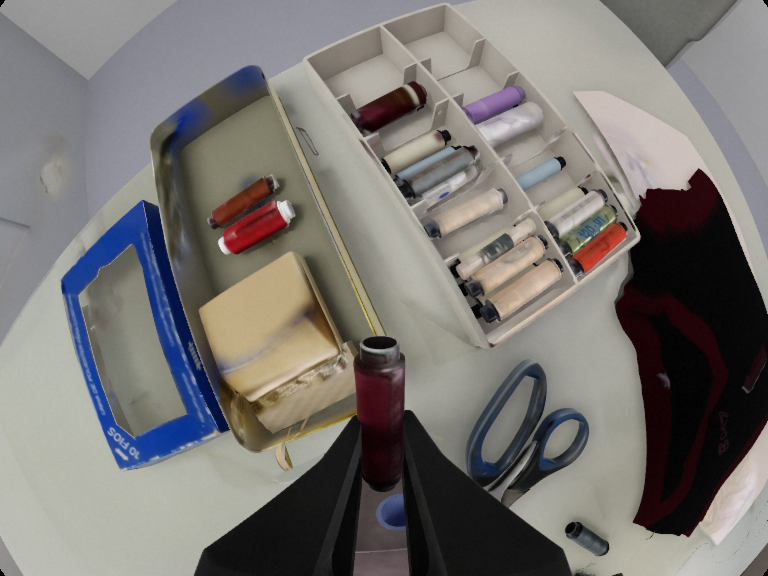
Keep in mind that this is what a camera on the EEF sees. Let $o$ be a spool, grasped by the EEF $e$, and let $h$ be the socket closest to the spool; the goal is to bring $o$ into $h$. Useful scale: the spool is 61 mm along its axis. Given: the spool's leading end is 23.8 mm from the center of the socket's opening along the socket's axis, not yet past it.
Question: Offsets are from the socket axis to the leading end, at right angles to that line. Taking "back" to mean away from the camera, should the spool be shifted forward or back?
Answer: back

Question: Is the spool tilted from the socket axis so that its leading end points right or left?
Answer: left

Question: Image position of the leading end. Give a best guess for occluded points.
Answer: [382, 481]

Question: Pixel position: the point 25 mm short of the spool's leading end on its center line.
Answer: [381, 434]

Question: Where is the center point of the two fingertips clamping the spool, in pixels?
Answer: [382, 425]

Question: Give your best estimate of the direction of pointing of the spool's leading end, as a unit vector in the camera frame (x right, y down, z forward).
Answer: [0.01, 0.97, 0.23]

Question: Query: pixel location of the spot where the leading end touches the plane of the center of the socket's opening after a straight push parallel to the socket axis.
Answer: [392, 515]

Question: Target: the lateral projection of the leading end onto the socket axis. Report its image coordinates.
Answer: [391, 477]
